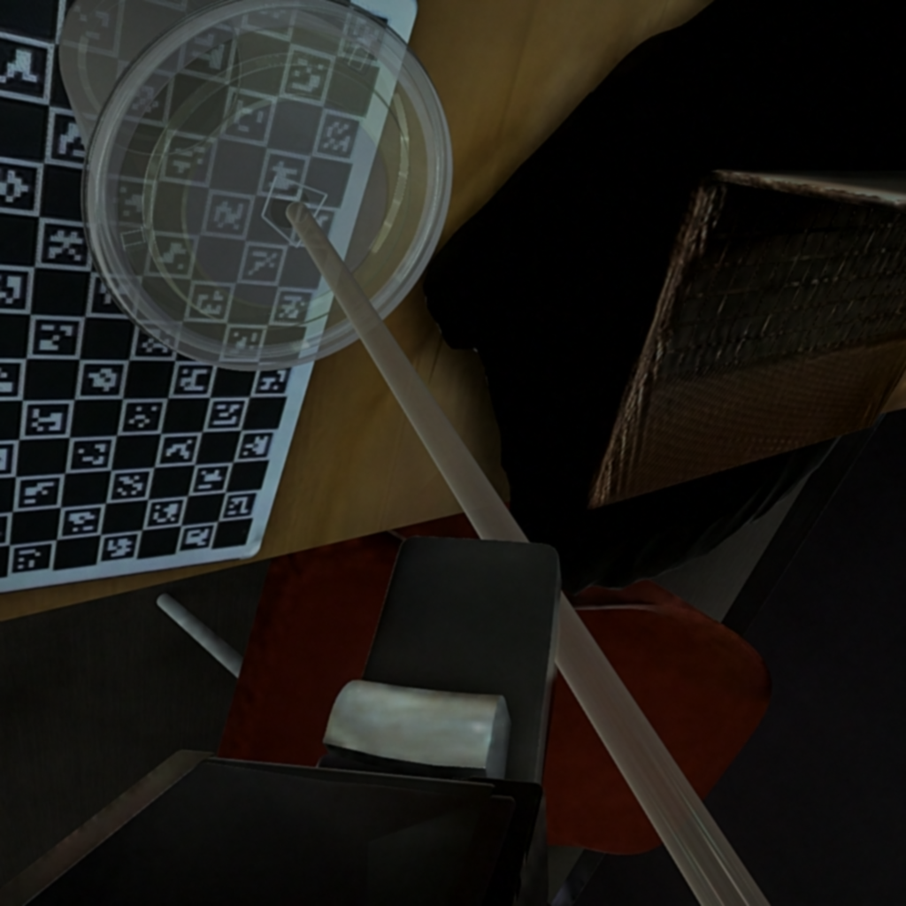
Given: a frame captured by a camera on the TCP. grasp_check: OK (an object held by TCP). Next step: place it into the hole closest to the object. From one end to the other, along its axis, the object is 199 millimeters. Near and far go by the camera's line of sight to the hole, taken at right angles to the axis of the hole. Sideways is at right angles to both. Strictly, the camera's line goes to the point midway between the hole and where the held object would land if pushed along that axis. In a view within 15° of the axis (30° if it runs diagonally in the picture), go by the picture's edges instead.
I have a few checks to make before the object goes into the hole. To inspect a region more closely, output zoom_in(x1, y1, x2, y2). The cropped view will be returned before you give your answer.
zoom_in(240, 140, 390, 290)
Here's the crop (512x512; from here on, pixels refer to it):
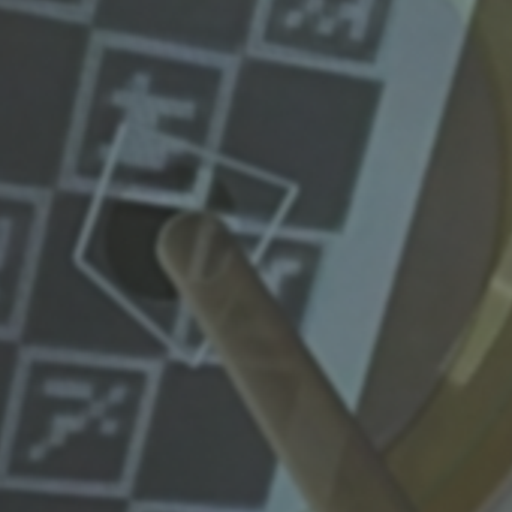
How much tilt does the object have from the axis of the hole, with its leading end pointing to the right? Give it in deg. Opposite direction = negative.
5
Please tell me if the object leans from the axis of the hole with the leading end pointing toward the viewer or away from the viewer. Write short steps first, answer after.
Leading end at (195, 246)
30 mm back along its center line: (296, 406)
If it were straight, that would be at (363, 418)
The difference has a component of 51.7 px toward the viewer
At about 11.86 px/mm, that's 51.7 / 11.86 = 4.4 mm
Its tail end leans asin(4.4 / 30) = 8° that way, so its leading end points away from the viewer
=> Away
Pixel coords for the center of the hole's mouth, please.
(191, 244)
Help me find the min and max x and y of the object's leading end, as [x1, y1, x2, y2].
[156, 208, 234, 284]
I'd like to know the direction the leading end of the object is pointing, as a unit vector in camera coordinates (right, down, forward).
[-0.37, -0.58, 0.72]
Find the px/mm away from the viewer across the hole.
11.5
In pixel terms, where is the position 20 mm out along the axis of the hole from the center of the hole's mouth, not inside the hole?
(299, 355)
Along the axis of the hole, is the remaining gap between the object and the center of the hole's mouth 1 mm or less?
Yes
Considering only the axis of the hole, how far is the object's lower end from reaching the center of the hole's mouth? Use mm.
0.7 mm
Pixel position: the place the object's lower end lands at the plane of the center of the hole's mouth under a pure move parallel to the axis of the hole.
(192, 242)
